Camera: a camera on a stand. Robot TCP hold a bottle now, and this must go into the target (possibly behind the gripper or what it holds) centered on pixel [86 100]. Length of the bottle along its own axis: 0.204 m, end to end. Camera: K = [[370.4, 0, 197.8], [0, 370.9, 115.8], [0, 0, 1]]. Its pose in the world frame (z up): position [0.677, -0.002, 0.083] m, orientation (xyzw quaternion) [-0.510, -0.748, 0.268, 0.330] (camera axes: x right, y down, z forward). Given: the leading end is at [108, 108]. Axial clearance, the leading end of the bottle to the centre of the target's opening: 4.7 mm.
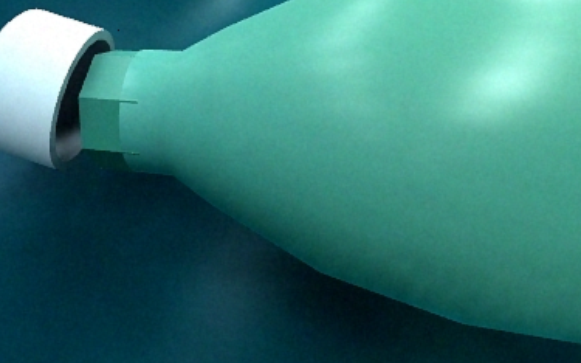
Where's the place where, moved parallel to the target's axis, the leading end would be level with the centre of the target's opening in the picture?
[87, 101]
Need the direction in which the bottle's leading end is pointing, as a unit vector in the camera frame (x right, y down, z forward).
[-0.98, -0.08, 0.20]
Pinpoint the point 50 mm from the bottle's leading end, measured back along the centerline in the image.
[360, 127]
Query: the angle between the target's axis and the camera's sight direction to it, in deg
72°
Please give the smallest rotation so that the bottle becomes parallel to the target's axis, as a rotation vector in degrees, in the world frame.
[-17, -1, 0]
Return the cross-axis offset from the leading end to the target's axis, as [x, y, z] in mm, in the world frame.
[0.3, 0.0, 0.4]
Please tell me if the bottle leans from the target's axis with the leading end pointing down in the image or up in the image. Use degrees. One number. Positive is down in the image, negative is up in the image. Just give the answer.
12
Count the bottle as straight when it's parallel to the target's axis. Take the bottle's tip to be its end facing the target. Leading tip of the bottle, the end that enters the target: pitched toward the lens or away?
Away
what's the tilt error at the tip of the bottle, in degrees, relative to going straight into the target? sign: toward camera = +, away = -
-11°
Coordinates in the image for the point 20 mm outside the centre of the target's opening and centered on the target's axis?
[177, 129]
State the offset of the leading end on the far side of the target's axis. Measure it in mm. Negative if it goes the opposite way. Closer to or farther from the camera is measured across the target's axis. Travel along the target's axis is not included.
0.5
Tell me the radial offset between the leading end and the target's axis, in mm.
0.5 mm
